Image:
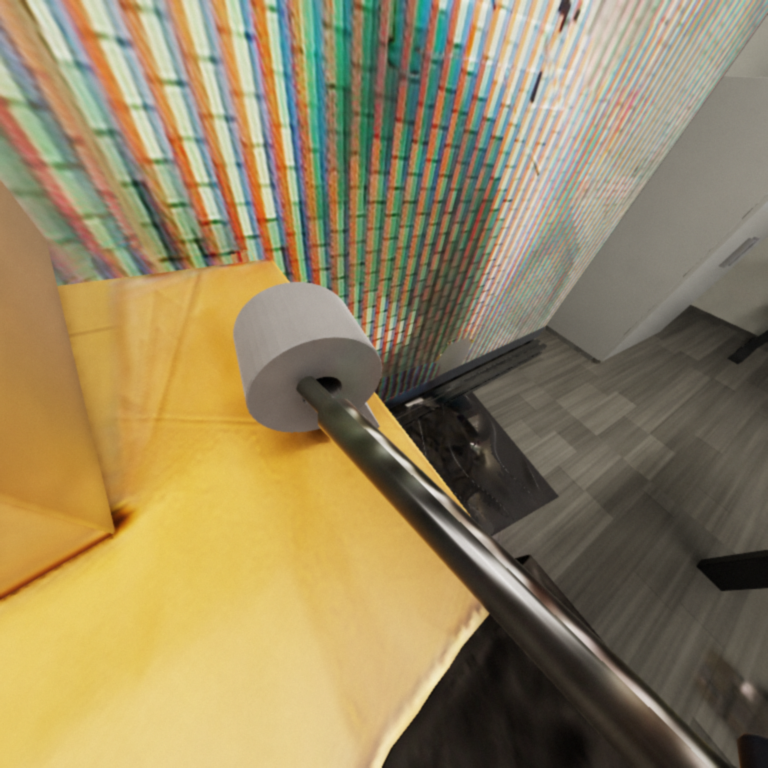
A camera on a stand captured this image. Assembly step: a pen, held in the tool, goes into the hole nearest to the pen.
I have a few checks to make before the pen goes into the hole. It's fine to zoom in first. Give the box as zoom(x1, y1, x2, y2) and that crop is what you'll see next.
zoom(200, 340, 370, 510)
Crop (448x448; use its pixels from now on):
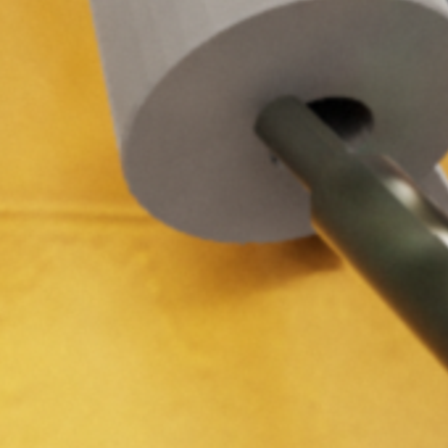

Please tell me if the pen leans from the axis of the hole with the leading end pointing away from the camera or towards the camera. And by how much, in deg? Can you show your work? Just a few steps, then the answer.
If it were straight, the pen would be seen about 49° from end-on
It's seen about 52° from end-on
Its tail end leans 52 - 49 = 3° away from the camera, so its leading end points towards the camera
Answer: Towards, 3°

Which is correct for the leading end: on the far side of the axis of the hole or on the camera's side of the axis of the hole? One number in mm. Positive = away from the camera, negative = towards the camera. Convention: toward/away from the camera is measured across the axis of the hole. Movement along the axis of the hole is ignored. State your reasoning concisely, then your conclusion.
Leading end at [279, 118], hole at [321, 136]
Gap along the axis ≈ 1.6 mm
Pushed straight in, it lands at [275, 107]
Its miss has a component of 43.2 px towards the camera
Scale that way ≈ 5.66 px/mm
Offset = 43.2 / 5.66 = 7.6 mm
Answer: -7.6

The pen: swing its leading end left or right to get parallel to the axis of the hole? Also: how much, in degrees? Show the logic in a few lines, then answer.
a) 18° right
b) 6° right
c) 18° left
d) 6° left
Leading end at [279, 118]
20 mm back along its center line: [398, 239]
If it were straight, that would be at [339, 272]
The difference has a component of 67.4 px right
At about 11.02 px/mm, that's 67.4 / 11.02 = 6.1 mm
Its tail end leans asin(6.1 / 20) = 18° that way, so its leading end points left
Answer: a

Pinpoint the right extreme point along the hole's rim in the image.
[373, 115]

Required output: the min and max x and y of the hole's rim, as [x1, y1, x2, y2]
[266, 96, 373, 172]

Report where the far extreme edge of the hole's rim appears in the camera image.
[333, 165]

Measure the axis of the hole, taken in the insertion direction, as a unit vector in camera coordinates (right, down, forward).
[-0.44, -0.71, 0.55]

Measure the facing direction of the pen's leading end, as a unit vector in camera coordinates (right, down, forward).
[-0.70, -0.58, 0.43]
